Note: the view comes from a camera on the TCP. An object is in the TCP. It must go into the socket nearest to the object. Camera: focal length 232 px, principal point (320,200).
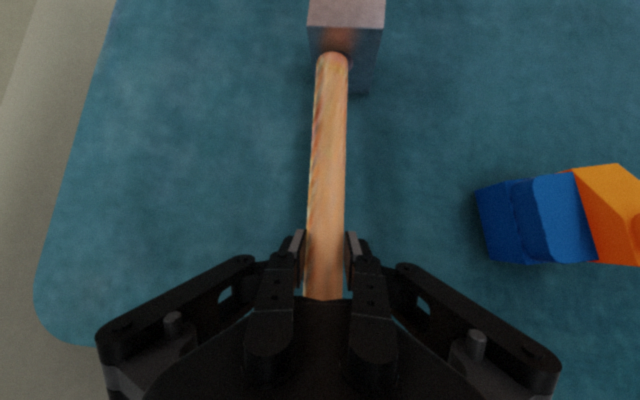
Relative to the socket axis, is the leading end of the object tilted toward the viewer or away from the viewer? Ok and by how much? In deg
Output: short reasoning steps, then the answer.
Leading end at (332,63)
50 mm back along its center line: (329,118)
If it were straight, that would be at (325,120)
The difference has a component of 2.2 px toward the viewer
At about 0.63 px/mm, that's 2.2 / 0.63 = 3.5 mm
Its back end leans asin(3.5 / 50) = 4° that way, so its leading end points away from the viewer
=> away, 4°
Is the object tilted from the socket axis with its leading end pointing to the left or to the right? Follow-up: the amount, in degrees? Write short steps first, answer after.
Leading end at (332,63)
50 mm back along its center line: (329,118)
If it were straight, that would be at (325,120)
The difference has a component of 3.8 px to the right
At about 1.28 px/mm, that's 3.8 / 1.28 = 3.0 mm
Its back end leans asin(3.0 / 50) = 3° that way, so its leading end points to the left
=> left, 3°
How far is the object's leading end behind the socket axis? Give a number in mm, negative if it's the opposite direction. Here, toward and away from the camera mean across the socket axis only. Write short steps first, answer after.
Leading end at (332,63), socket at (336,63)
Gap along the axis ≈ 6.1 mm
Pushed straight in, it lands at (332,57)
Its miss has a component of 5.9 px toward the viewer
Scale that way ≈ 0.89 px/mm
Offset = 5.9 / 0.89 = 6.6 mm
=> -6.6
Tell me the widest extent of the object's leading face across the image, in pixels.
32 px
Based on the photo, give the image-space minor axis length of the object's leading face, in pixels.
25 px
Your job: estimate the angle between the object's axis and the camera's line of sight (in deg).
47°
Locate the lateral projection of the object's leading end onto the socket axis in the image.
(336,69)
